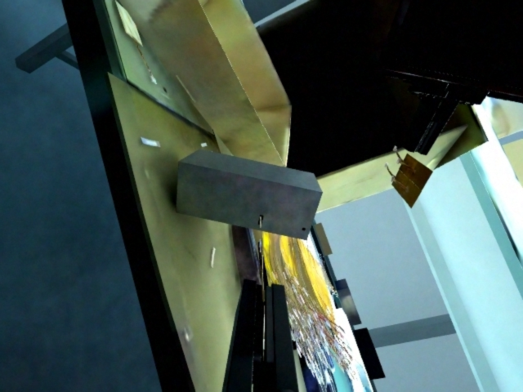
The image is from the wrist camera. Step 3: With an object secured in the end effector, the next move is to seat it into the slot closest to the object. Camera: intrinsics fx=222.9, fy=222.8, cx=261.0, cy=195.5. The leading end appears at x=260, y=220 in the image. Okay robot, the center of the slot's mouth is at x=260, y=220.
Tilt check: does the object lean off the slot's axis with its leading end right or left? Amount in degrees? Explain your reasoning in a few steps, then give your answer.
Leading end at x=260, y=220
50 mm back along its center line: x=261, y=257
If it were straight, that would be at x=254, y=257
The difference has a component of 6.6 px right
At about 1.52 px/mm, that's 6.6 / 1.52 = 4.3 mm
Its rear end leans asin(4.3 / 50) = 5° that way, so its leading end points left
=> left, 5 deg

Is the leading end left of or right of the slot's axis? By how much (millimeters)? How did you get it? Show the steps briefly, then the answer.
Leading end at x=260, y=220, slot at x=260, y=220
Gap along the axis ≈ 1.1 mm
Pushed straight in, it lands at x=260, y=219
Its miss has a component of 0.2 px left
Scale that way ≈ 1.15 px/mm
Offset = 0.2 / 1.15 = 0.2 mm
=> left, 0.2 mm

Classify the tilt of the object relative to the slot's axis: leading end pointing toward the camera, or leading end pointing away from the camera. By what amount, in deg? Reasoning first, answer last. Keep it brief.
Leading end at x=260, y=220
50 mm back along its center line: x=261, y=257
If it were straight, that would be at x=254, y=257
The difference has a component of 1.1 px toward the camera
At about 1.23 px/mm, that's 1.1 / 1.23 = 0.9 mm
Its rear end leans asin(0.9 / 50) = 1° that way, so its leading end points away from the camera
=> away, 1 deg

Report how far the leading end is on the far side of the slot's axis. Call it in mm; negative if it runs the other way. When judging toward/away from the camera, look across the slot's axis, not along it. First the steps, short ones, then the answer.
Leading end at x=260, y=220, slot at x=260, y=220
Gap along the axis ≈ 1.1 mm
Pushed straight in, it lands at x=260, y=219
Its miss has a component of 0.3 px toward the camera
Scale that way ≈ 1.01 px/mm
Offset = 0.3 / 1.01 = 0.3 mm
=> -0.3

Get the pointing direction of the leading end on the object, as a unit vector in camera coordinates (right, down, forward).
[-0.01, -0.38, 0.92]
